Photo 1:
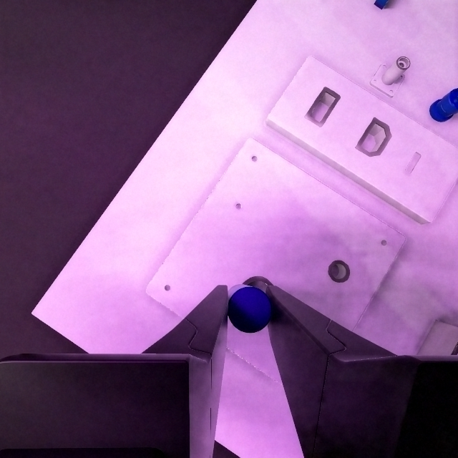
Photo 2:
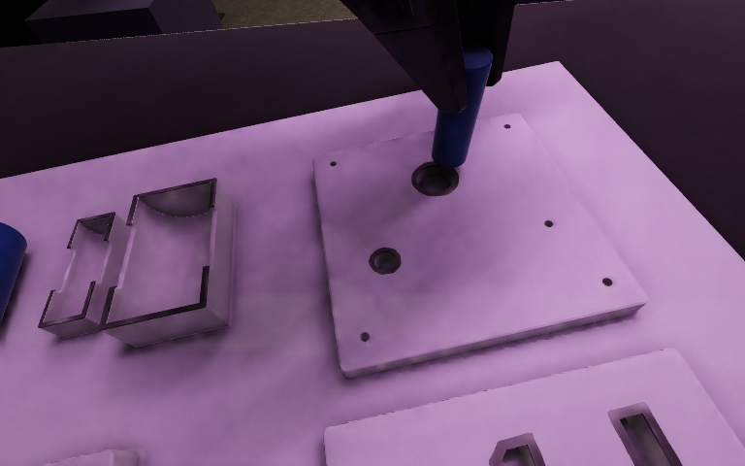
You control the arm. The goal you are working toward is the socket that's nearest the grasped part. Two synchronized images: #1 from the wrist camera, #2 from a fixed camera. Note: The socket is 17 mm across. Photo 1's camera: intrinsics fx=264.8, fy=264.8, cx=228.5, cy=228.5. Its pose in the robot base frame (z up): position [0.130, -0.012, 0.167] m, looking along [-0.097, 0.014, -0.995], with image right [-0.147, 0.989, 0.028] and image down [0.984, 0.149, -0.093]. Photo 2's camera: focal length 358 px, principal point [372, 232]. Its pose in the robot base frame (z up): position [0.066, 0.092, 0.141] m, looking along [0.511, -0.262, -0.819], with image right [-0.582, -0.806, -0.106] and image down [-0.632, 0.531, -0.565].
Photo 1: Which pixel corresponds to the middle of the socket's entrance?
[257, 296]

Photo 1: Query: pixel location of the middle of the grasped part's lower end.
[240, 299]

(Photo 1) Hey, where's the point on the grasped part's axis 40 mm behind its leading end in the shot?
[247, 306]

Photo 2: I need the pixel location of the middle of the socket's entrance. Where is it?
[434, 178]

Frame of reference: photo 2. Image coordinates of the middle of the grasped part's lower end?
[448, 155]

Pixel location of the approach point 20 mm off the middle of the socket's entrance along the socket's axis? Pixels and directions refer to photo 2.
[436, 145]

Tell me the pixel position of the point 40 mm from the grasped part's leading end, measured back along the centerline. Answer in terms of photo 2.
[464, 79]

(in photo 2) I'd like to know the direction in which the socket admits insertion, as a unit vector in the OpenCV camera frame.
[0.11, 0.56, 0.82]

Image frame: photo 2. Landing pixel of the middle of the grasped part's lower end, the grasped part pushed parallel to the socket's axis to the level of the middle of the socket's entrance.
[447, 165]

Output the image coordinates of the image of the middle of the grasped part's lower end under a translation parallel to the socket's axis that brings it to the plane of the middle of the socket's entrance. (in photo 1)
[239, 297]

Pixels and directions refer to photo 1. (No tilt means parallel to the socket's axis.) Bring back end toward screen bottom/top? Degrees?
Toward screen bottom, 5°

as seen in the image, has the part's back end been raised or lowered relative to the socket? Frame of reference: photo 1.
it's been raised.

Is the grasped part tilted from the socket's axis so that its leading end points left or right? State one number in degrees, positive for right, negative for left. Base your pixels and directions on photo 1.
0

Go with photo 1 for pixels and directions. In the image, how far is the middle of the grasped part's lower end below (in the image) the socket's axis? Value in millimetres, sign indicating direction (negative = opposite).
1

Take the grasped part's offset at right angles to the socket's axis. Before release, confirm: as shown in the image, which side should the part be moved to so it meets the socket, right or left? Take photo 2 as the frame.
Left

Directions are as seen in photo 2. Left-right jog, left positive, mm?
6 mm
